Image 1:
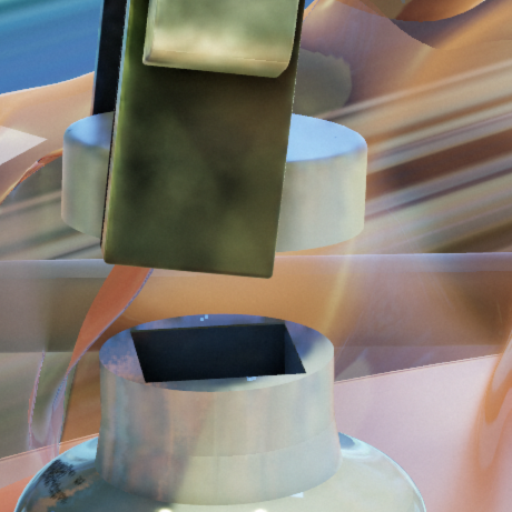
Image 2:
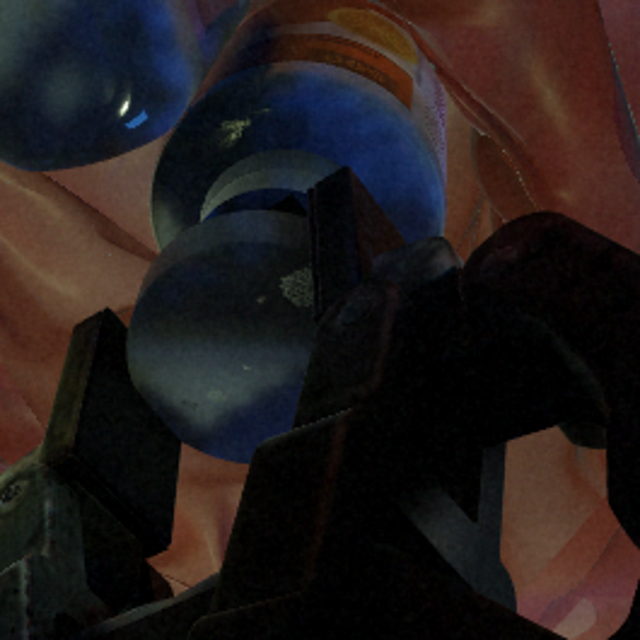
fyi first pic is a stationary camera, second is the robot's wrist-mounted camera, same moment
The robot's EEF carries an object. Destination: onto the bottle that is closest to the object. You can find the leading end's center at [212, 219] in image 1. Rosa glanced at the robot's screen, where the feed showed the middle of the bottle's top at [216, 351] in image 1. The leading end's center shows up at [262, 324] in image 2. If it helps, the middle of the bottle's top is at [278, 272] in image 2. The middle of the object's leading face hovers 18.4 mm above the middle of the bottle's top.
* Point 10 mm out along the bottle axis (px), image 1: [215, 279]
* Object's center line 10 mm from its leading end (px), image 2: [258, 357]
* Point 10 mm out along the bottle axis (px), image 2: [270, 299]
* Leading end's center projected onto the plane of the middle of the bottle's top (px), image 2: [277, 271]
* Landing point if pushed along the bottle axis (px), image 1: [215, 351]
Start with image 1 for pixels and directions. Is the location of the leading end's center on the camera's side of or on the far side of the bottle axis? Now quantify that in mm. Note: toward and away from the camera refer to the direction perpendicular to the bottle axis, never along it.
0 mm
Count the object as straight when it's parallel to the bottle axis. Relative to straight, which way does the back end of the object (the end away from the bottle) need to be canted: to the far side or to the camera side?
Camera side
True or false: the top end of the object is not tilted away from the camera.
False
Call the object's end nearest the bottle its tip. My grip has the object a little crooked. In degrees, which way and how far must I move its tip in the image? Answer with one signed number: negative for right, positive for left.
-3°
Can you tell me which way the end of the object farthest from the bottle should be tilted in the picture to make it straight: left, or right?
Left
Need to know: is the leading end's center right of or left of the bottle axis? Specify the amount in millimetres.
0 mm
